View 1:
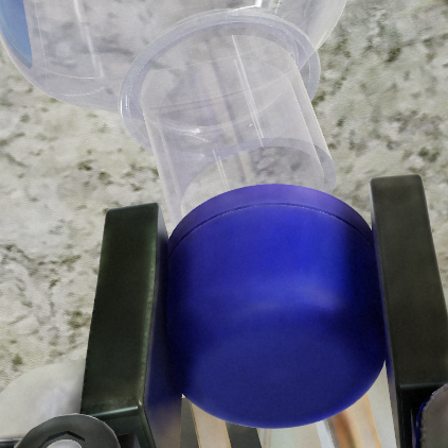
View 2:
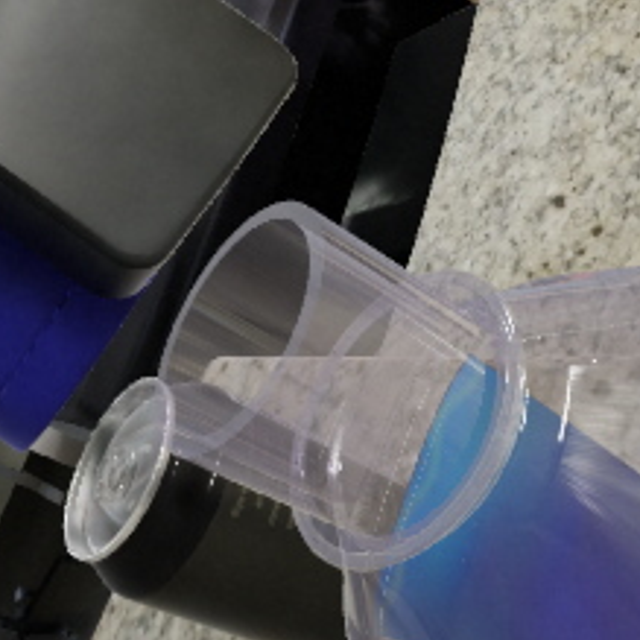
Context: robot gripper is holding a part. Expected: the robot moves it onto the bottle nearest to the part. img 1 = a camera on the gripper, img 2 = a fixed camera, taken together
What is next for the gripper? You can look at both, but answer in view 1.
Tilt the part's tail end 10.2° right and 12.7° farther from the camera, pivoting on its leading end. Shift the part 2.6 mm closer to the camera. Then push it straight on.

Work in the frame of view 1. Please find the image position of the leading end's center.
[270, 262]

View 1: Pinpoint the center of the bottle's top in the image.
[253, 196]

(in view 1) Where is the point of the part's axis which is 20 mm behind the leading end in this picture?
[276, 373]

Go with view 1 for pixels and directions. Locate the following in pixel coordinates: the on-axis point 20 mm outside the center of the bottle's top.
[288, 310]

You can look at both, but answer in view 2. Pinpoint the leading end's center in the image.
[123, 302]

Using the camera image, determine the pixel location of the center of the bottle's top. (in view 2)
[230, 325]

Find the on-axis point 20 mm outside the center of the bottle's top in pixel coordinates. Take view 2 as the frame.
[33, 221]

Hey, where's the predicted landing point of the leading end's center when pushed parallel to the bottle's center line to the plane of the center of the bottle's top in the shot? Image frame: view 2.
[220, 352]

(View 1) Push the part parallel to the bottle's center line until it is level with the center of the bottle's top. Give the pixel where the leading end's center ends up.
[253, 207]
